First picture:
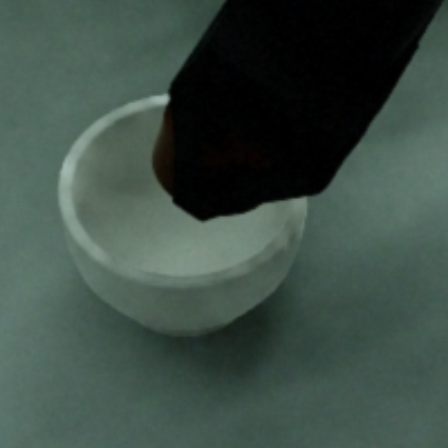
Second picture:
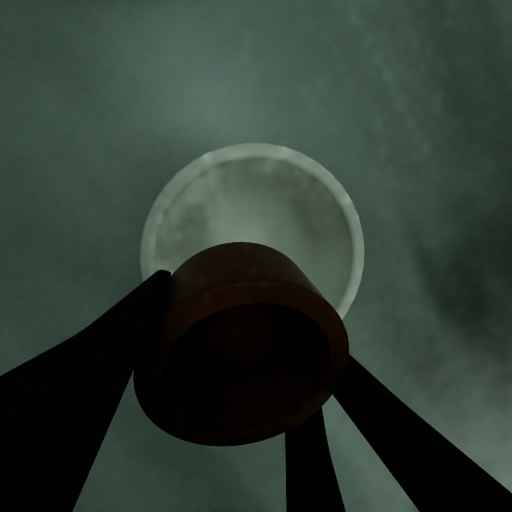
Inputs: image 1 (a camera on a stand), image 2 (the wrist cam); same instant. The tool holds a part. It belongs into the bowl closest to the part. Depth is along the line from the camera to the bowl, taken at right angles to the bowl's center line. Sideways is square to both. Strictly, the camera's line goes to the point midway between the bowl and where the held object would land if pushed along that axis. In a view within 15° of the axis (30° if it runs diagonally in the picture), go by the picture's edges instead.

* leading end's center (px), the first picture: (212, 170)
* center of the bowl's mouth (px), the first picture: (182, 186)
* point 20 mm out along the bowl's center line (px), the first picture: (182, 154)
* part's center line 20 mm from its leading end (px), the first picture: (223, 135)
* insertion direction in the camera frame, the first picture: [0.04, 0.65, 0.76]
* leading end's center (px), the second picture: (238, 310)
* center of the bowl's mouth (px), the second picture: (259, 263)
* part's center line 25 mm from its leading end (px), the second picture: (249, 374)
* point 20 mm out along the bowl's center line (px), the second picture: (268, 274)
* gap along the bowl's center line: 22.3 mm
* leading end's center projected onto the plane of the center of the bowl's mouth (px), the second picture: (235, 289)
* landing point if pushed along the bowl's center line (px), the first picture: (213, 207)

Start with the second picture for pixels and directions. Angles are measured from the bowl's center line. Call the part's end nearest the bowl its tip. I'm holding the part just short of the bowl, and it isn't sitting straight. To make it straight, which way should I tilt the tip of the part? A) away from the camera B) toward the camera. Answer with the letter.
A

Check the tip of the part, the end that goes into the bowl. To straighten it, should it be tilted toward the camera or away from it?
Away from it

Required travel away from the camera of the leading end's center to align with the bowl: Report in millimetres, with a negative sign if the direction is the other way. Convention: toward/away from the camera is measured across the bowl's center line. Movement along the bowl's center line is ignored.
-6.6

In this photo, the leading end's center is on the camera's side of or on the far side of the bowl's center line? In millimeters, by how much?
far side, 6.6 mm
